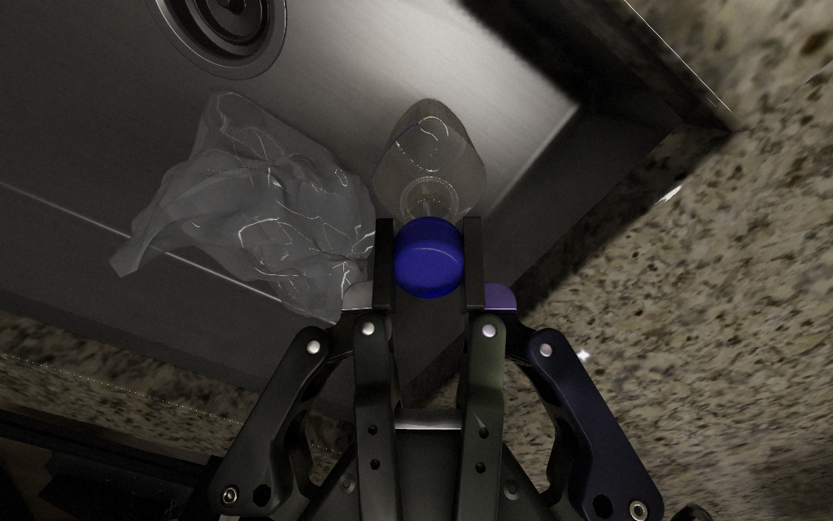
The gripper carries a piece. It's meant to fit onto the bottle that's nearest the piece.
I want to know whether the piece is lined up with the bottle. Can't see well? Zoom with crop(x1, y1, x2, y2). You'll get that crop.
crop(380, 190, 500, 310)
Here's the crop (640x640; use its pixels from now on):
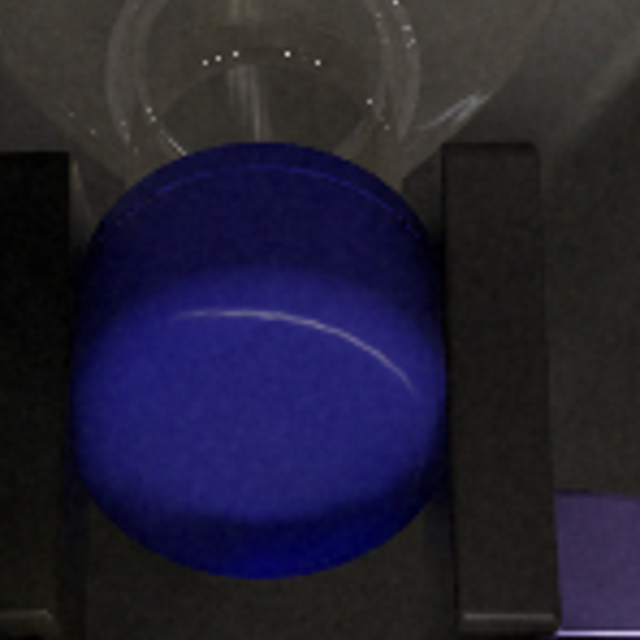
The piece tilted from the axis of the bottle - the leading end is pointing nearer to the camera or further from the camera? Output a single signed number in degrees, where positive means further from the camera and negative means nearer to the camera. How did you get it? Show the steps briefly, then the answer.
Leading end at (259, 301)
10 mm back along its center line: (259, 374)
If it were straight, that would be at (260, 369)
The difference has a component of 4.8 px further from the camera
At about 10.73 px/mm, that's 4.8 / 10.73 = 0.4 mm
Its back end leans asin(0.4 / 10) = 2° that way, so its leading end points nearer to the camera
Answer: -2
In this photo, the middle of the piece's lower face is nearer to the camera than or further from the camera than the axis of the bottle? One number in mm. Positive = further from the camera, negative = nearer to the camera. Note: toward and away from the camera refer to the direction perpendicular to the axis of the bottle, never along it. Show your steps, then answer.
Leading end at (259, 301), bottle at (263, 175)
Gap along the axis ≈ 18.3 mm
Pushed straight on, it lands at (259, 196)
Its miss has a component of 20.9 px further from the camera
Scale that way ≈ 9.77 px/mm
Offset = 20.9 / 9.77 = 2.1 mm
Answer: 2.1
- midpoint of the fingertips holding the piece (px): (260, 188)
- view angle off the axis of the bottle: 27°
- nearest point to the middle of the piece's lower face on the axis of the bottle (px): (264, 278)
